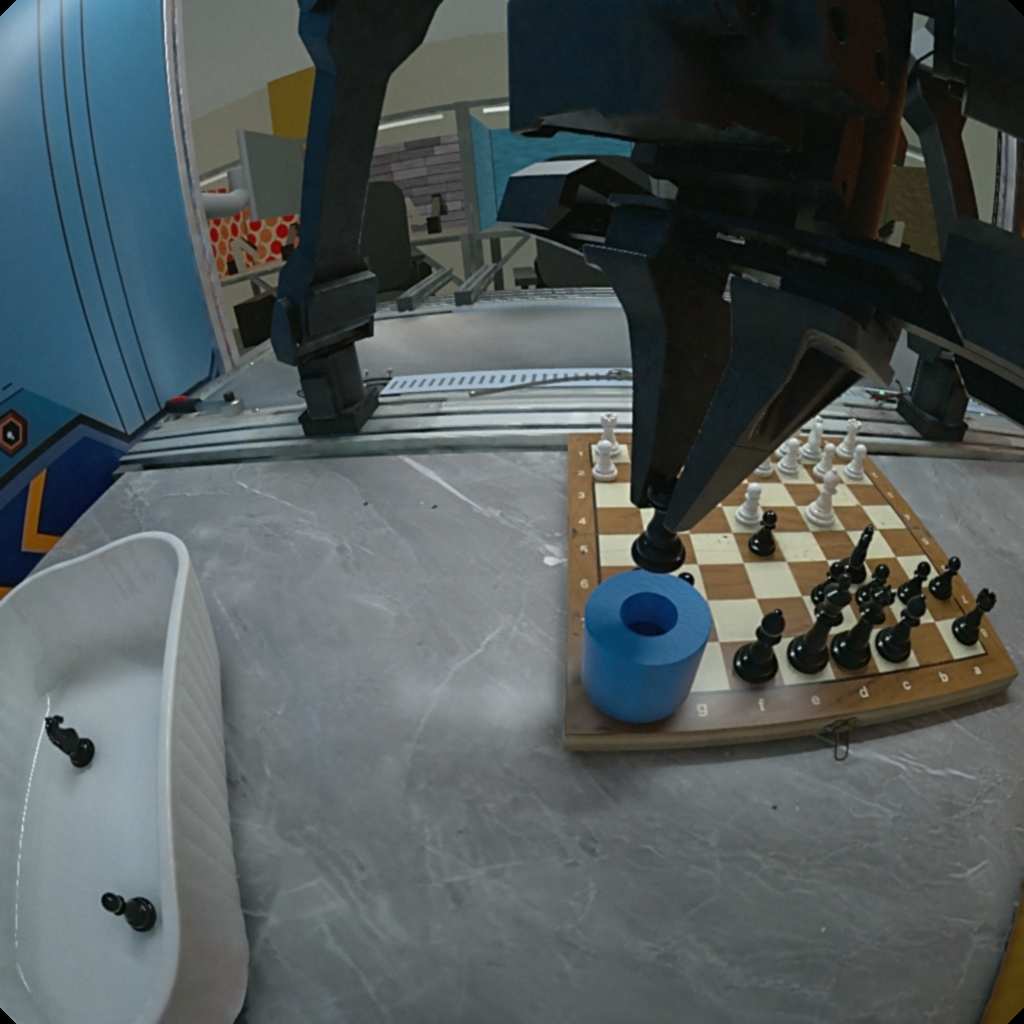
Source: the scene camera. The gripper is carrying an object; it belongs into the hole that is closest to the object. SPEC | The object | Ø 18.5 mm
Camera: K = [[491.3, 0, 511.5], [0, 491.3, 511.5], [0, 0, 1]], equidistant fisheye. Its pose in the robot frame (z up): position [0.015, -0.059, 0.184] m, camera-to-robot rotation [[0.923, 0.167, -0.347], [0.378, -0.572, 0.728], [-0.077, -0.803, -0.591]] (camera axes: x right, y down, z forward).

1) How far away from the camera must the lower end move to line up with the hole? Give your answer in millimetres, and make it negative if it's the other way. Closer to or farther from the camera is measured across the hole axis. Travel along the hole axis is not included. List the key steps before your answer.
Lower end at (657, 556), hole at (649, 613)
Gap along the axis ≈ 24.7 mm
Pushed straight in, it lands at (649, 607)
Its miss has a component of 6.1 px away from the camera
Scale that way ≈ 2.04 px/mm
Offset = 6.1 / 2.04 = 3.0 mm
Final answer: -3.0
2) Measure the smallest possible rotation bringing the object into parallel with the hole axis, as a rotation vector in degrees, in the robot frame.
[0, 0, 0]
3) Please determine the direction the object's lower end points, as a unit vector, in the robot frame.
[0.00, 0.00, -1.00]
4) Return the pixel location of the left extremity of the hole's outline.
(619, 608)
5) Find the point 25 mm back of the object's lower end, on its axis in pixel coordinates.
(666, 493)
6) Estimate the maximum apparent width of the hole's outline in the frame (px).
59 px
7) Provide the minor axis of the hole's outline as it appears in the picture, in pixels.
44 px
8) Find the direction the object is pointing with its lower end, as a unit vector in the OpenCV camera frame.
[0.07, 0.80, 0.59]
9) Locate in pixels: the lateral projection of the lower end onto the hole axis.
(657, 562)
